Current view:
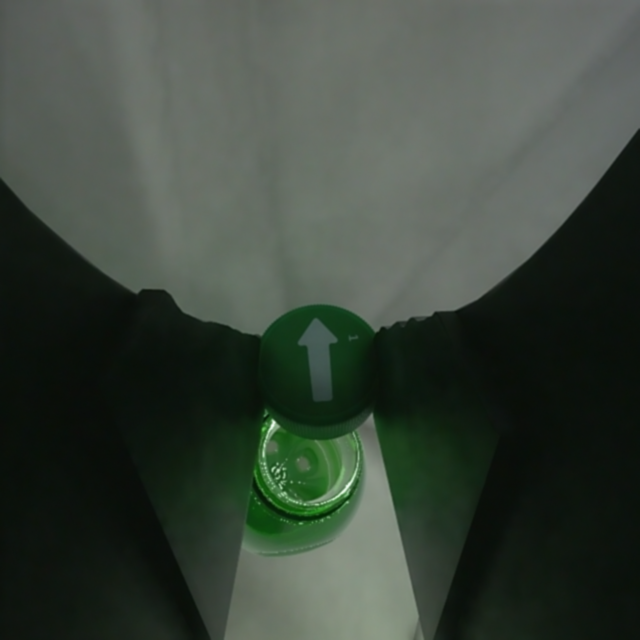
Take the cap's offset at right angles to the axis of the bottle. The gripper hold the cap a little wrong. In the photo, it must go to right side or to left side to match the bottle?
Left side

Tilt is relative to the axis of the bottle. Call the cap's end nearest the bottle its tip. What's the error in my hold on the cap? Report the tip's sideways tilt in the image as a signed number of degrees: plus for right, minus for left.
9°

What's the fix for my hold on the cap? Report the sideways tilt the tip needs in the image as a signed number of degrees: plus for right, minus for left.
-9°

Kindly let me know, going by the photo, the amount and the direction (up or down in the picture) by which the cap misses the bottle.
Up, 17.0 mm

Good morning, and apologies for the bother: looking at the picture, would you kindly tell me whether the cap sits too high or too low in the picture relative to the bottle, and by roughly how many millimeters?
Too high, by 17.0 mm

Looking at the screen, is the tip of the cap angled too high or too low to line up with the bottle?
Too low
